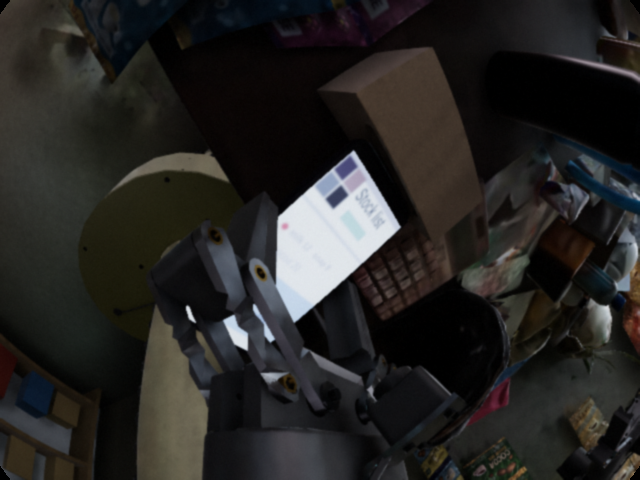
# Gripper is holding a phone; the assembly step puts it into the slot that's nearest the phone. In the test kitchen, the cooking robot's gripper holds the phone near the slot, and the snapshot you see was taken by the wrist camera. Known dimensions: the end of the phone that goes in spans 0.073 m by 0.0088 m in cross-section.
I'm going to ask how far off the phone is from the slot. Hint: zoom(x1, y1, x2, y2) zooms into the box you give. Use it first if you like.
zoom(230, 60, 520, 350)
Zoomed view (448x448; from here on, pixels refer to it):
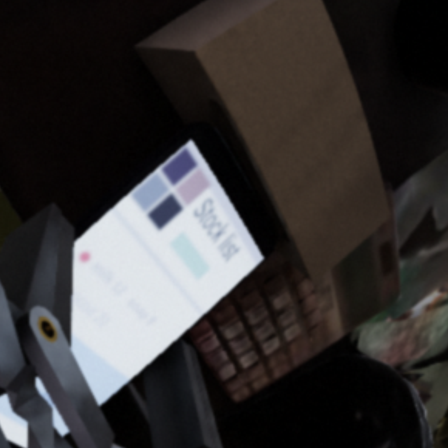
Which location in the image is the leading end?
(246, 183)
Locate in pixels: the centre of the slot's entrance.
(254, 177)
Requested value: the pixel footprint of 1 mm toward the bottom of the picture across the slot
2.6
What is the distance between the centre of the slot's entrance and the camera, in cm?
16.6 cm
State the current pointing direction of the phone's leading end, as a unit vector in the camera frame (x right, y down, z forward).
[0.74, -0.67, -0.01]
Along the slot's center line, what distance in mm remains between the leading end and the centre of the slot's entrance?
2 mm
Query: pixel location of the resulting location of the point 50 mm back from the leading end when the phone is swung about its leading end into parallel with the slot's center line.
(150, 258)
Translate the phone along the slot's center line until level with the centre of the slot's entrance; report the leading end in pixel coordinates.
(250, 180)
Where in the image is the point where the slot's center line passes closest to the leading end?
(250, 180)
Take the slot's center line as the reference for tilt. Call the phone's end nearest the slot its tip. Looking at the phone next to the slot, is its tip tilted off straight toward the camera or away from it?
Its tip is tilted off away from the camera.
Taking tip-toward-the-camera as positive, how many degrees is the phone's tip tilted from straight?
-5 degrees
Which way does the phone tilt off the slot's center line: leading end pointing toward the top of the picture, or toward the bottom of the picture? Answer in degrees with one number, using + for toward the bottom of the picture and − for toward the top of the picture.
-4
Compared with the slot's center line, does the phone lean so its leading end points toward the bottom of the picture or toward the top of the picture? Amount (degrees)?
up, 4°
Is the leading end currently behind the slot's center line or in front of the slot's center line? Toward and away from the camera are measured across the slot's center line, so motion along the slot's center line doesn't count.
behind
